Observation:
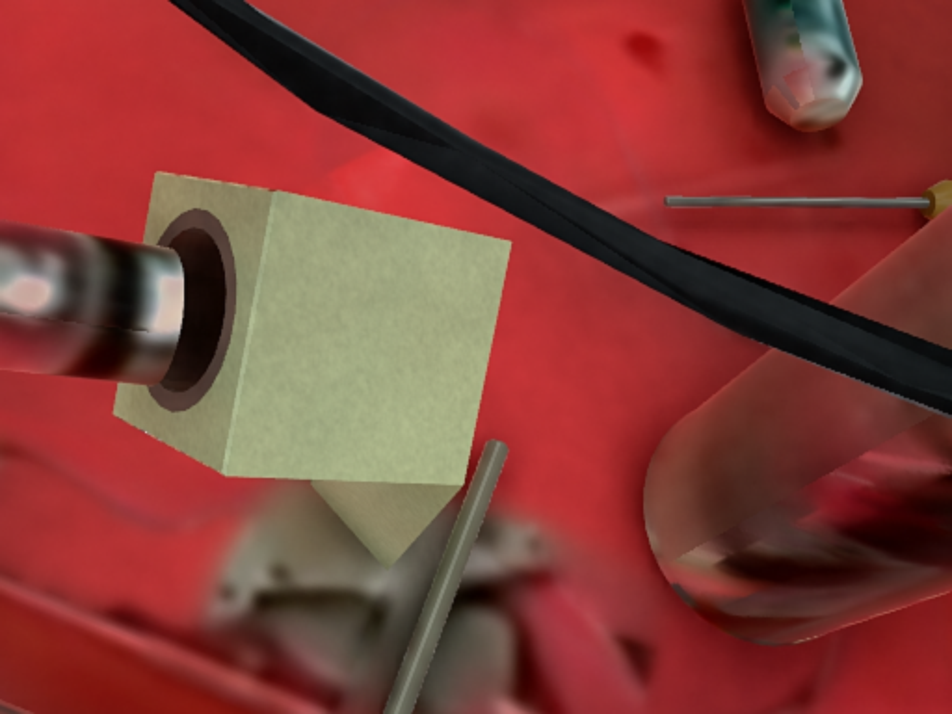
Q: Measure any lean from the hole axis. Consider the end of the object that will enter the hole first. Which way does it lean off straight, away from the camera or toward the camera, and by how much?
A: Toward the camera, 9.2°
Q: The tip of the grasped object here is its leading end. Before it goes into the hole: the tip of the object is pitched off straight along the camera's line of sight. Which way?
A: Toward the lens
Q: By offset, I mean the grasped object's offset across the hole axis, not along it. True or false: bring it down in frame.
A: False
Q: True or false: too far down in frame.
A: True
